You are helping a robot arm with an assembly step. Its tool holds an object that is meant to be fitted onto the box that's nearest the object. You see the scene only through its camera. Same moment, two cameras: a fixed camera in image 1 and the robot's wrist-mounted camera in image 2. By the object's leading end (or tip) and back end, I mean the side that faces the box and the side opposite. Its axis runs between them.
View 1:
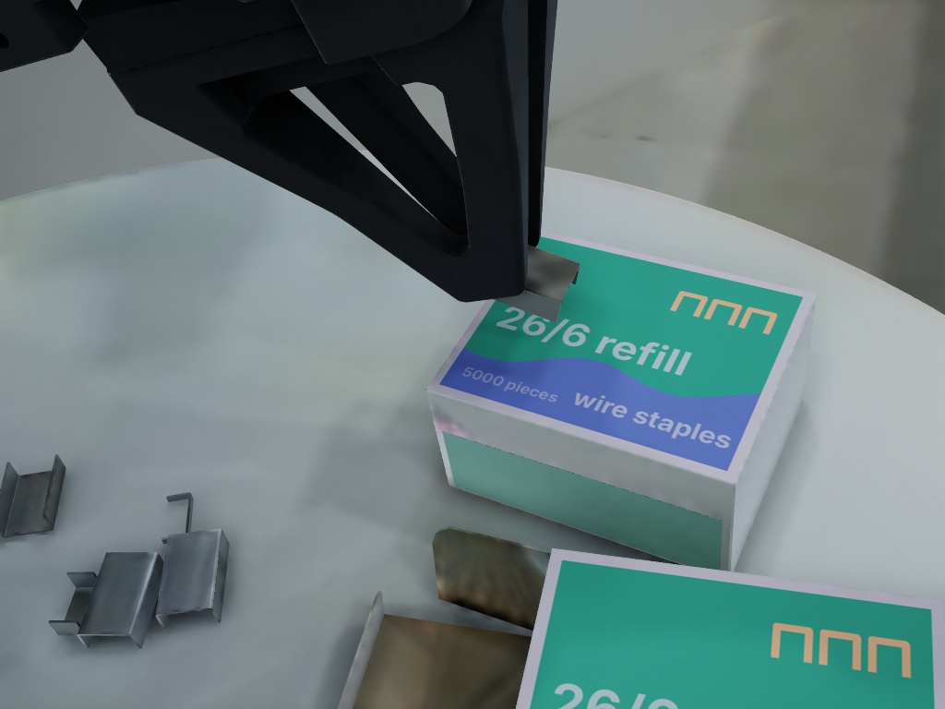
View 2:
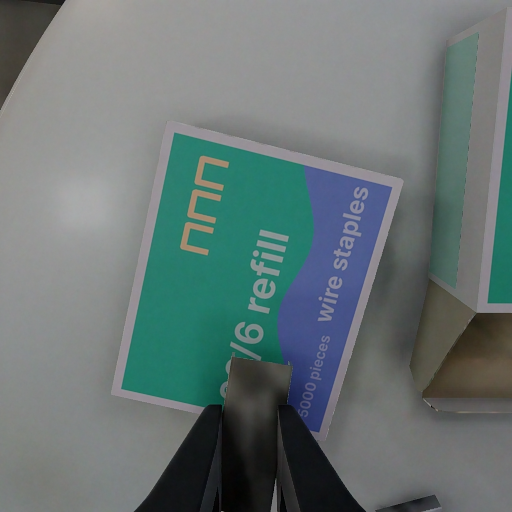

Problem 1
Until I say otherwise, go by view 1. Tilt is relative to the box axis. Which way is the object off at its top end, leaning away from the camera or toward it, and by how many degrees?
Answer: Toward the camera, 3°
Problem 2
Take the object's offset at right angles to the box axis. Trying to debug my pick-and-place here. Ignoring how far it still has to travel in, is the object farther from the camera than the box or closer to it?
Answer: Farther
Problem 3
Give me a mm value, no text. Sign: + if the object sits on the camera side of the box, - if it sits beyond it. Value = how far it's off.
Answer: -6
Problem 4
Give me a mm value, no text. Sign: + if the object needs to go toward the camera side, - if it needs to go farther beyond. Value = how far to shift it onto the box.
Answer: 6
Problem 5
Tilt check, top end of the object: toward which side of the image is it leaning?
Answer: Right
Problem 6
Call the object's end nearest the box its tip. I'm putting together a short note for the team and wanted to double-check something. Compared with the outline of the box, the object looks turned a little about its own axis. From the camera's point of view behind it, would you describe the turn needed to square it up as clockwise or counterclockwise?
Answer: Clockwise
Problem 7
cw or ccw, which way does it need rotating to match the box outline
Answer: cw
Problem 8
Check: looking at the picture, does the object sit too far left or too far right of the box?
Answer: Too far left
